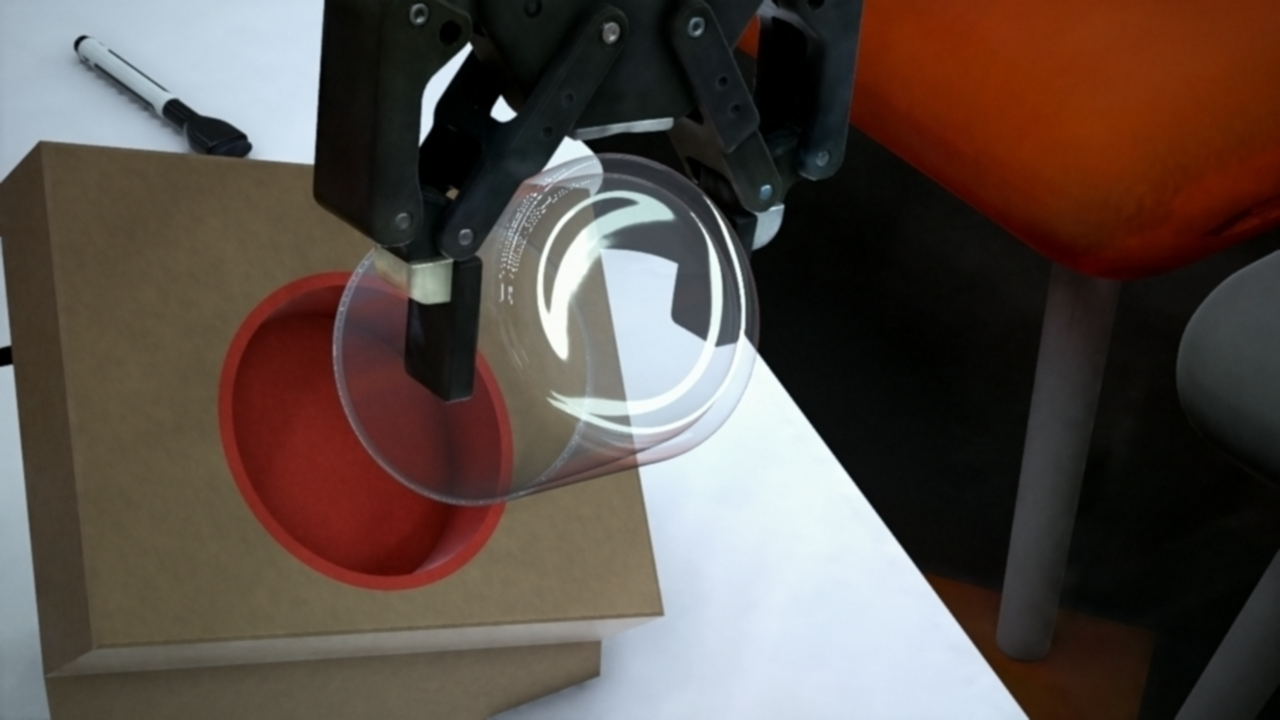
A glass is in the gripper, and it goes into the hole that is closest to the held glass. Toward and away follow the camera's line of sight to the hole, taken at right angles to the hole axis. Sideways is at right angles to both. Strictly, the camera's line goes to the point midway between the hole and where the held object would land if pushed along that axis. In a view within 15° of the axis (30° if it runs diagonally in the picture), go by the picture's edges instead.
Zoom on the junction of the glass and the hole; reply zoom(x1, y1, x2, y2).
zoom(30, 20, 730, 720)
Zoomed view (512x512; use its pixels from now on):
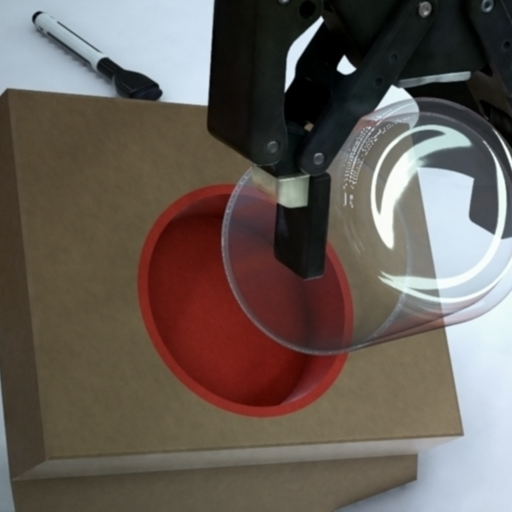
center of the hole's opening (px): (250, 298)
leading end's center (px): (318, 248)
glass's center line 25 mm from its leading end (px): (351, 238)
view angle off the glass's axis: 30°
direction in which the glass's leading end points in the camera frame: [-0.54, 0.15, 0.83]
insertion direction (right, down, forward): [-0.57, 0.31, 0.76]
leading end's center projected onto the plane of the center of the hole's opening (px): (305, 257)
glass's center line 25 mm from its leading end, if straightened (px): (353, 227)
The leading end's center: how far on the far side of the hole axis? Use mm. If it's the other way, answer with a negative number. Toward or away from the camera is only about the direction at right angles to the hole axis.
31.7
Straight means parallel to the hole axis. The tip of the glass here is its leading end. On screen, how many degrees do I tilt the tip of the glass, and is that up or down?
7°, down
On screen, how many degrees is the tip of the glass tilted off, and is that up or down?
7°, up
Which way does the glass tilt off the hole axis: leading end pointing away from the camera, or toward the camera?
away
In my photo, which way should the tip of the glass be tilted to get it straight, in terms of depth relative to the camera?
Toward the camera
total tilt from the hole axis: 10°
